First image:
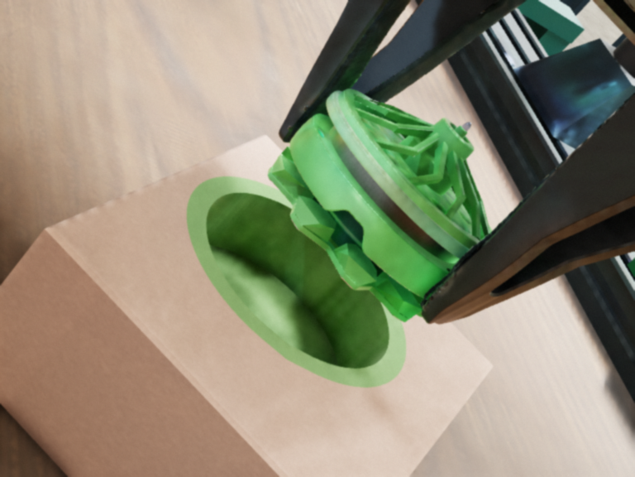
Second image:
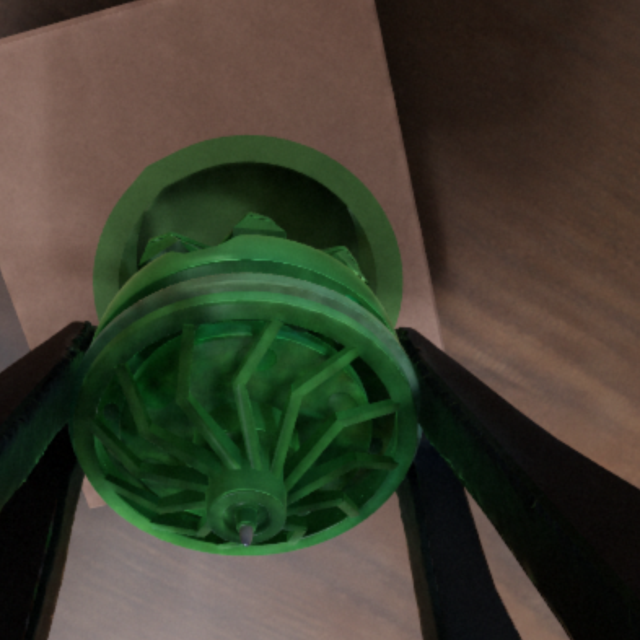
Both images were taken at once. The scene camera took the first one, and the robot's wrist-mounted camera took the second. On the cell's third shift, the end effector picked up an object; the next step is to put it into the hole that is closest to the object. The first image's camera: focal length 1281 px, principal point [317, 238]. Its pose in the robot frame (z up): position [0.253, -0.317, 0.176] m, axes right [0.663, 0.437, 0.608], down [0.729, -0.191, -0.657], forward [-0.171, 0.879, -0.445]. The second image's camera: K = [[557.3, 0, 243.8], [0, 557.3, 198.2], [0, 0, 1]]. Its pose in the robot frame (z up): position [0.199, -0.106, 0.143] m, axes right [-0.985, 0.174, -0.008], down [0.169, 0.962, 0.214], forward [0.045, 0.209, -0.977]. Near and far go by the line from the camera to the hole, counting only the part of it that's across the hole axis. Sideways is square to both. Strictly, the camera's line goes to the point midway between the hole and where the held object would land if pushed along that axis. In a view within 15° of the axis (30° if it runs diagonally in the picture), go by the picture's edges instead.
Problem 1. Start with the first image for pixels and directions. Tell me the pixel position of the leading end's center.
[345, 240]
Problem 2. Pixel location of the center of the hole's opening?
[300, 277]
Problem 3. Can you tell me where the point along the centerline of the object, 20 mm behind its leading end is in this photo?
[409, 180]
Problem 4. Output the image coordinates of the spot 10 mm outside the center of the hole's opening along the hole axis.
[327, 248]
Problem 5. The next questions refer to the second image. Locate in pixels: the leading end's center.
[244, 336]
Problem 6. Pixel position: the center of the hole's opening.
[246, 289]
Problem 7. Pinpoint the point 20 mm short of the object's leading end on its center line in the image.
[245, 421]
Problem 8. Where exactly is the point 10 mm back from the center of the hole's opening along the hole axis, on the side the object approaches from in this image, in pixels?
[246, 309]
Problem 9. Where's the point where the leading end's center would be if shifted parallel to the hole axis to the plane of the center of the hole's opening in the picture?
[245, 307]
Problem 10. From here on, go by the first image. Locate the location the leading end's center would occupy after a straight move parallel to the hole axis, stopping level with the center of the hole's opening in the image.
[311, 277]
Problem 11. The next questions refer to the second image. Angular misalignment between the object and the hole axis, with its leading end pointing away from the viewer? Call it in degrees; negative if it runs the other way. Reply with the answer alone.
-12
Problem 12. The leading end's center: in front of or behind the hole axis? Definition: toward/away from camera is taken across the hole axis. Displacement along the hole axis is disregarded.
behind
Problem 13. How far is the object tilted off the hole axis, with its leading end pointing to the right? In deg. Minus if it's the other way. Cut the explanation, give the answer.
-1
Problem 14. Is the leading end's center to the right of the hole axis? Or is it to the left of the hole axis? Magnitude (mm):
left, 0.3 mm
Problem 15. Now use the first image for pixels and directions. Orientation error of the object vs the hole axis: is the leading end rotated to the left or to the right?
left
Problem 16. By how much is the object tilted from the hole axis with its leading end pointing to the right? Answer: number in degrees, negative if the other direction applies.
-3
